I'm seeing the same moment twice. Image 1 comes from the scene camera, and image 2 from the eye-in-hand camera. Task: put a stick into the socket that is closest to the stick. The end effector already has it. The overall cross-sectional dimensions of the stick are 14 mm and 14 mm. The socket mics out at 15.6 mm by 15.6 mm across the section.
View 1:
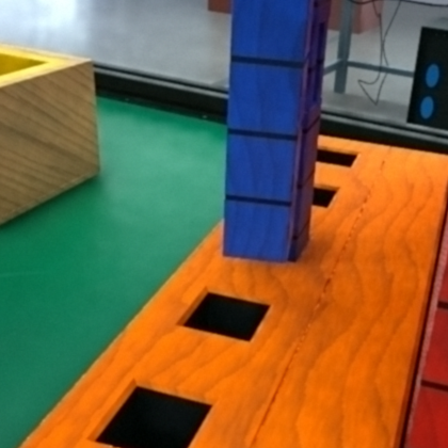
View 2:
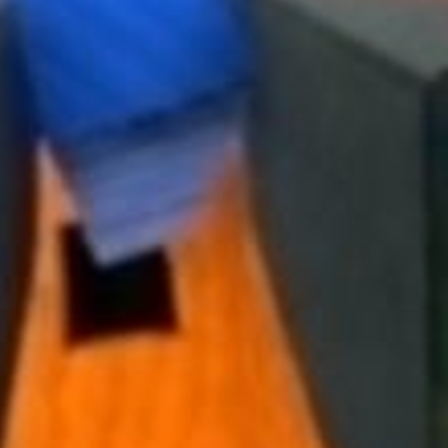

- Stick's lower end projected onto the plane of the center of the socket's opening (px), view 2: x=133, y=199
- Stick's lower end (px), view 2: x=133, y=195

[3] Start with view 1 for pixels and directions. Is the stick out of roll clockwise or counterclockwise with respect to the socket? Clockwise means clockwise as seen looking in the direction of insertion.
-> Counterclockwise

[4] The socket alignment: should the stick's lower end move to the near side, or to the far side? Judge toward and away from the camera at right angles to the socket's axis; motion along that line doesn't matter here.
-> Near side
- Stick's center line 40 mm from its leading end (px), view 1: x=270, y=65

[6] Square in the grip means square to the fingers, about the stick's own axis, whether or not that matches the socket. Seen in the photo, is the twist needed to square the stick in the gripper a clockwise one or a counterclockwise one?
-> It's a clockwise twist.
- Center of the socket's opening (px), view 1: x=227, y=312
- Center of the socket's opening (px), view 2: x=118, y=275
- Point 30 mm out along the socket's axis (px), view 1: x=231, y=187
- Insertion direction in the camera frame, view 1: [-0.06, 0.87, 0.48]

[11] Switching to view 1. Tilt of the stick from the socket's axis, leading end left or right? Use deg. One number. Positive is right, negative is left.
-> -1

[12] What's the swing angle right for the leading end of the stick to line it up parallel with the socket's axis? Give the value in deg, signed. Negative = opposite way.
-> +1

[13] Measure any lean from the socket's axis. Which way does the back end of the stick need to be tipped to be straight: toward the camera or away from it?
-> The back end needs to be tipped toward the camera.
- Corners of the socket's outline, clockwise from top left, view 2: x=54, y=221, x=168, y=205, x=183, y=331, x=66, y=348
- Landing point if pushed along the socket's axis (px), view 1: x=255, y=293
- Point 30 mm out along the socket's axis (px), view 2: x=115, y=274
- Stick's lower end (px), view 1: x=258, y=246
